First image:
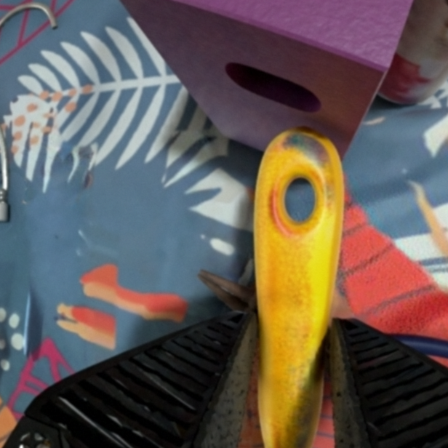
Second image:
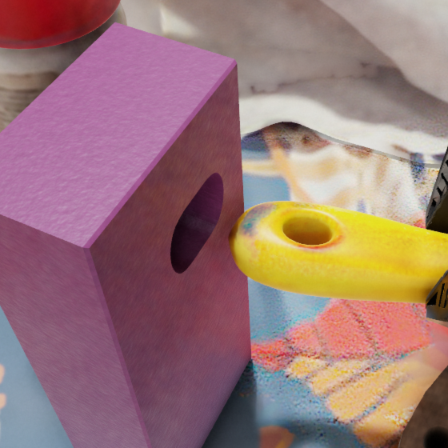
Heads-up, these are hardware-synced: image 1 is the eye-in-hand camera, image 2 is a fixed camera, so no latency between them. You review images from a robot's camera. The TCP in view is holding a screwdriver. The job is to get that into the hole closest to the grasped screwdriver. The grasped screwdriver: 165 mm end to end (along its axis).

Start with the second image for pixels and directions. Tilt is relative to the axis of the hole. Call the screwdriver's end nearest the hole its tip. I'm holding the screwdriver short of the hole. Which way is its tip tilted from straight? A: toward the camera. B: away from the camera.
A
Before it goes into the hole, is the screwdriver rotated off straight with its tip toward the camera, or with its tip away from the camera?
It's rotated with its tip toward the camera.
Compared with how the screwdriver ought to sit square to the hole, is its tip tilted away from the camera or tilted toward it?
Toward it
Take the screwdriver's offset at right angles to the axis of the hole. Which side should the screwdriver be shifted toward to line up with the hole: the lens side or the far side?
the lens side
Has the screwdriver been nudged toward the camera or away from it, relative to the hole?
Away from it
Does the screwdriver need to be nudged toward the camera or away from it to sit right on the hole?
Toward it
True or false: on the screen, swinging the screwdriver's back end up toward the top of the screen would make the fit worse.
True
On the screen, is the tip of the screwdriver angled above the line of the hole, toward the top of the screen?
No
